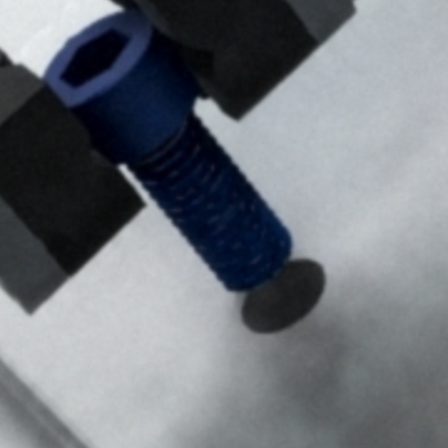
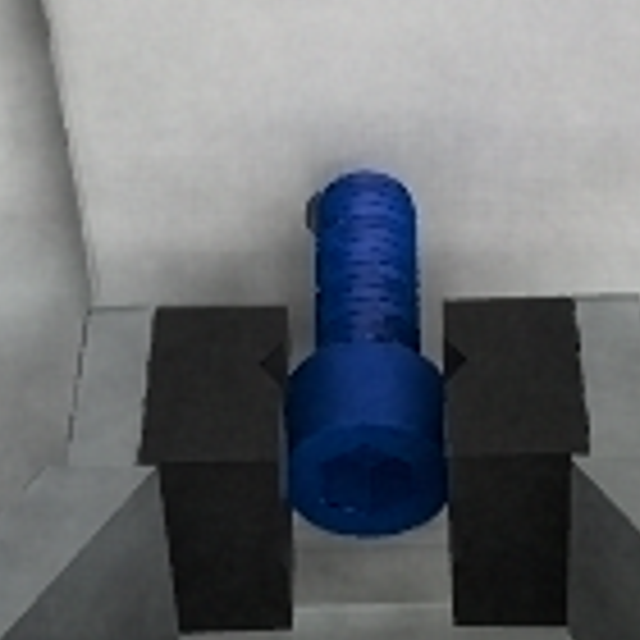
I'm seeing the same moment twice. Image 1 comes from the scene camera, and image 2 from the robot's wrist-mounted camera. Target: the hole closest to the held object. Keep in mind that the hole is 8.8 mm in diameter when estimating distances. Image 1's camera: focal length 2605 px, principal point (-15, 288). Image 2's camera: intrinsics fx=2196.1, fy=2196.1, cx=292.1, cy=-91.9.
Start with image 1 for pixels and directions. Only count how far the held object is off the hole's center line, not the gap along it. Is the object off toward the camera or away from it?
away
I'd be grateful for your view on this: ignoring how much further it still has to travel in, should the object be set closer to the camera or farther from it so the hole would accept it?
closer
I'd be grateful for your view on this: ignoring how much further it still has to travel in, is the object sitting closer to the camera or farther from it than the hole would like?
farther
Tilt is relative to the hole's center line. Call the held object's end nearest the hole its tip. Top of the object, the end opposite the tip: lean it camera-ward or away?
Camera-ward
